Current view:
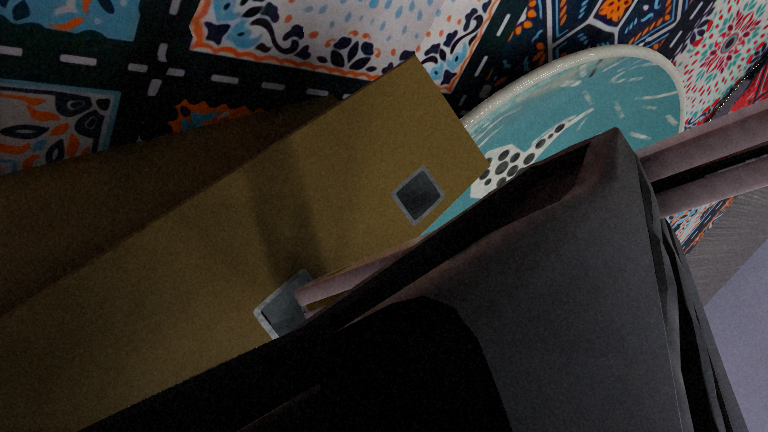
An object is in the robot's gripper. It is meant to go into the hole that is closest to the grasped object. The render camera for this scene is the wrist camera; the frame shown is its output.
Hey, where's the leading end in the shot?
(312, 301)

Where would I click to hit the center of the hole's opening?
(293, 308)

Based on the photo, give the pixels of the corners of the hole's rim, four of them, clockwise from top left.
(259, 310), (301, 273), (325, 306), (285, 344)

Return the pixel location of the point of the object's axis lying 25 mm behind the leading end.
(398, 271)

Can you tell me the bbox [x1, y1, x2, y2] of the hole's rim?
[259, 273, 325, 344]

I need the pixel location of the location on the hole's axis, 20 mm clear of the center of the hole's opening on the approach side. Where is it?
(346, 288)

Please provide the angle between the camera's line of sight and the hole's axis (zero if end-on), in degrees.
29

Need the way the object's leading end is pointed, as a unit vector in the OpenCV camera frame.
[-0.68, 0.31, 0.67]

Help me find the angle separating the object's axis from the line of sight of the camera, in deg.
39

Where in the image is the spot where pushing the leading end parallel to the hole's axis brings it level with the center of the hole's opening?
(308, 303)

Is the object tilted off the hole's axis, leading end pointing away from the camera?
no

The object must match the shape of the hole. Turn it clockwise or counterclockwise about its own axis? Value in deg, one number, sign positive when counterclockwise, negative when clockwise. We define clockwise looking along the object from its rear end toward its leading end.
12

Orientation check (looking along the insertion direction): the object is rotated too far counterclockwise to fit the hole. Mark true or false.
False

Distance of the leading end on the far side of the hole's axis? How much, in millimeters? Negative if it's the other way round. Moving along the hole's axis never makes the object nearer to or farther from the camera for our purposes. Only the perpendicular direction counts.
3.6

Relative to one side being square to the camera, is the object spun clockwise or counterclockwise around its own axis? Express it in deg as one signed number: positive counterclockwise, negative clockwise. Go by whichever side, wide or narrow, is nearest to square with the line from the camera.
9
